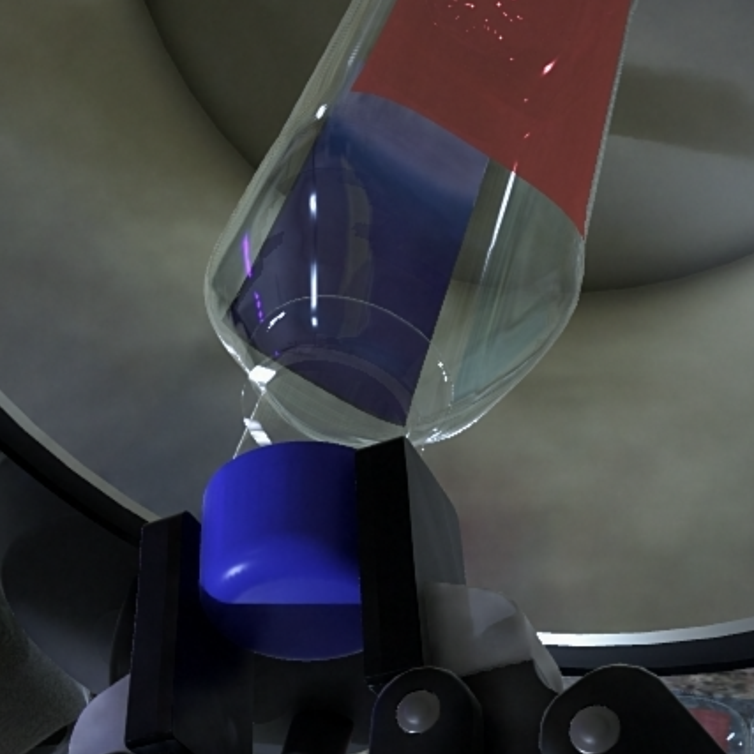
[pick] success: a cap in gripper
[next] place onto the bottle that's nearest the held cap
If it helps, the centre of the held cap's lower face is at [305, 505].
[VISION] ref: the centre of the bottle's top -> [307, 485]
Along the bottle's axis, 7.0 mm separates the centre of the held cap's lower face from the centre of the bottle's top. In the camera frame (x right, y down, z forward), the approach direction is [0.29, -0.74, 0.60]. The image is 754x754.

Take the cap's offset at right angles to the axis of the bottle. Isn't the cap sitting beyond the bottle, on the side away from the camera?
No
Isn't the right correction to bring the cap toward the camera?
No
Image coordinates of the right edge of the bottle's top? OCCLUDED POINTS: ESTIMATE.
[383, 513]
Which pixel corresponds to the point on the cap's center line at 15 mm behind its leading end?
[306, 588]
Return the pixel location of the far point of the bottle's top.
[291, 528]
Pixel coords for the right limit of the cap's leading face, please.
[404, 518]
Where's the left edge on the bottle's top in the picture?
[232, 456]
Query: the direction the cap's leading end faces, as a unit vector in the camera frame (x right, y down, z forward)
[0.01, -0.79, 0.61]
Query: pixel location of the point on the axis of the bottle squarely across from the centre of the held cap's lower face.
[295, 518]
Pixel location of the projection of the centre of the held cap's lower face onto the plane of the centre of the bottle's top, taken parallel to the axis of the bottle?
[318, 471]
